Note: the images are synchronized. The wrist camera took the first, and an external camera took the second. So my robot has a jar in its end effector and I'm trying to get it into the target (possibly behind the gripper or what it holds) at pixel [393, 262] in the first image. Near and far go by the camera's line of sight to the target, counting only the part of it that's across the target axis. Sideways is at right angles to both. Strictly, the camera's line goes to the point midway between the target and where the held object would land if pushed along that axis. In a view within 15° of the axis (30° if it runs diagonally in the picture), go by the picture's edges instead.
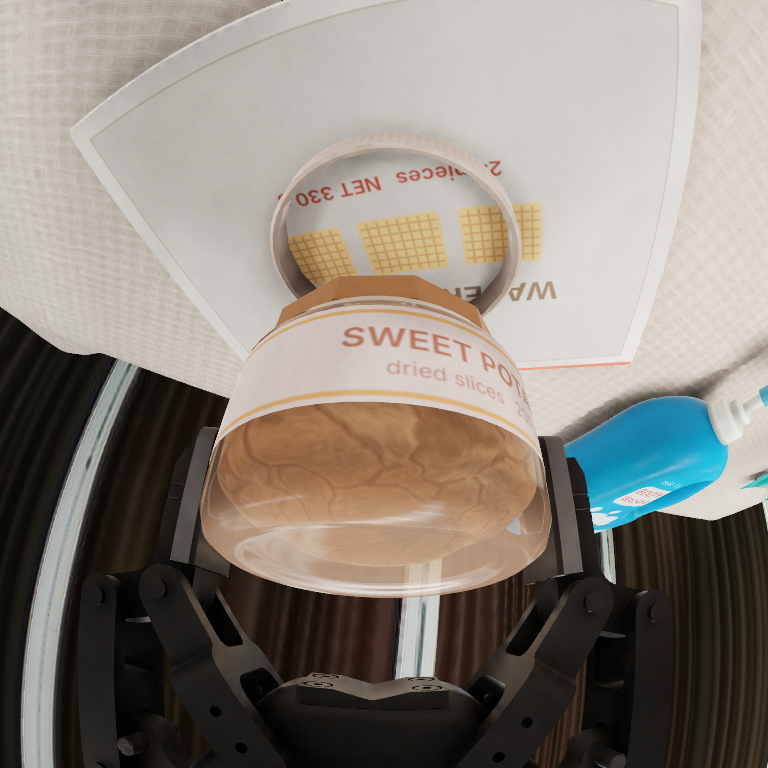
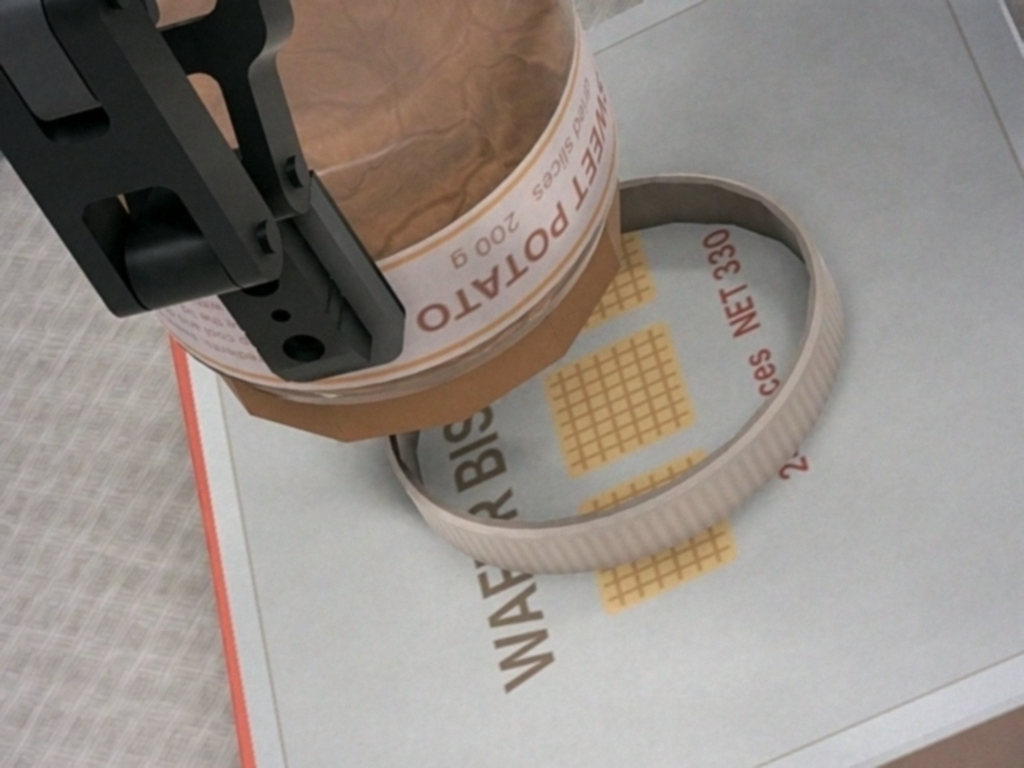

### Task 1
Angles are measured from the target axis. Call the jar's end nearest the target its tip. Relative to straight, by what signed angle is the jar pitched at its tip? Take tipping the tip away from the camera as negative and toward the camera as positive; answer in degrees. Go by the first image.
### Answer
-8°
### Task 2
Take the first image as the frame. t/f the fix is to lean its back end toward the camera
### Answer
false
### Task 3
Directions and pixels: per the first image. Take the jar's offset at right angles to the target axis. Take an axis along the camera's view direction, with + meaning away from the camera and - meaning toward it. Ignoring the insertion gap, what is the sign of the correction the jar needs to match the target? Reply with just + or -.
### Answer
-
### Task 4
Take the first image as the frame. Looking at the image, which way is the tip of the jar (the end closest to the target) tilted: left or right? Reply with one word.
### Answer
left
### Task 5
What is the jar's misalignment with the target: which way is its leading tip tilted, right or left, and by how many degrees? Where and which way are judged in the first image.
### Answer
Left, 3 degrees
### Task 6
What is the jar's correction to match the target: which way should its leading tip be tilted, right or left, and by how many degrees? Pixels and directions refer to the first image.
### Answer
Right, 3 degrees
